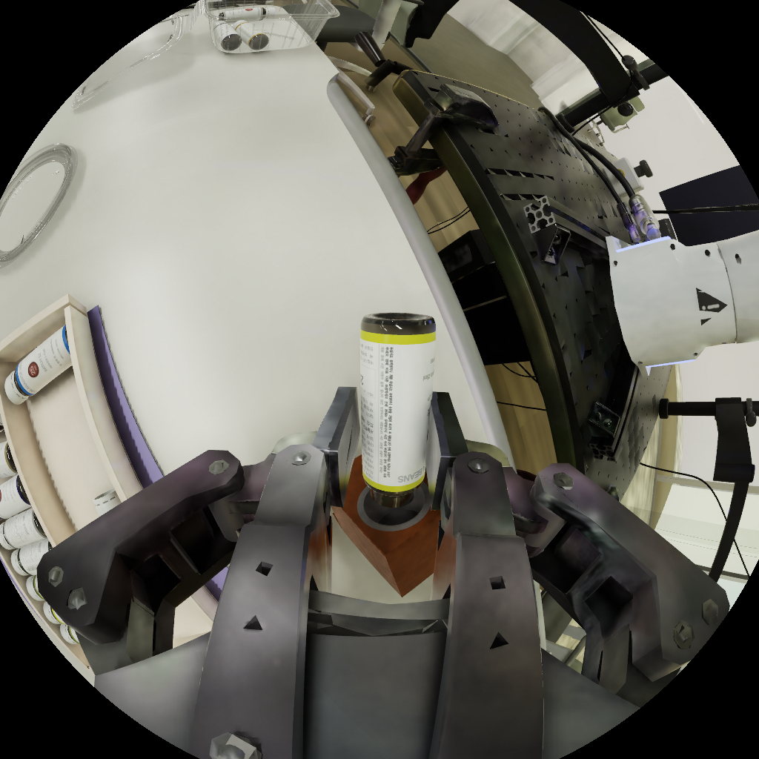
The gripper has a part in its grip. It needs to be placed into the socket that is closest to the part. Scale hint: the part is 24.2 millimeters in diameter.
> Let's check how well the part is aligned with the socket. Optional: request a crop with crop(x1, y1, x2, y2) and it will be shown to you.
crop(200, 250, 530, 580)
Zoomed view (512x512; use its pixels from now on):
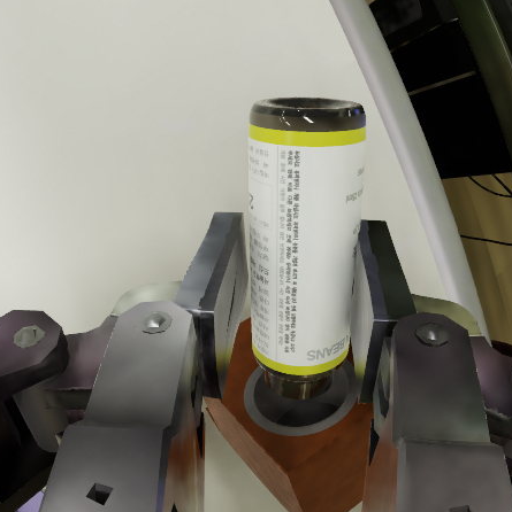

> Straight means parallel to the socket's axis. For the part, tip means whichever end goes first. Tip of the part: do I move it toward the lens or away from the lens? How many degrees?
Away from the lens, 6°

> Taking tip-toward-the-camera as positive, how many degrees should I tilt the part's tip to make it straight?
-6 degrees

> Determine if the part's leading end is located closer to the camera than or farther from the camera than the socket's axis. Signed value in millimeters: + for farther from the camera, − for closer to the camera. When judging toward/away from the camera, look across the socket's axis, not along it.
-0.3

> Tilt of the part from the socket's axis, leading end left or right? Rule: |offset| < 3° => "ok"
left
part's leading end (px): x=299, y=376
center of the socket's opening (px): x=300, y=388
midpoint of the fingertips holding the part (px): x=302, y=254
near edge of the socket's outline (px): x=310, y=425
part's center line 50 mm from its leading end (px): x=305, y=195
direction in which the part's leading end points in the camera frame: [-0.01, 0.95, 0.33]
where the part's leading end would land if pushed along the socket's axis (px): x=302, y=388
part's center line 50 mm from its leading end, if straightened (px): x=258, y=211
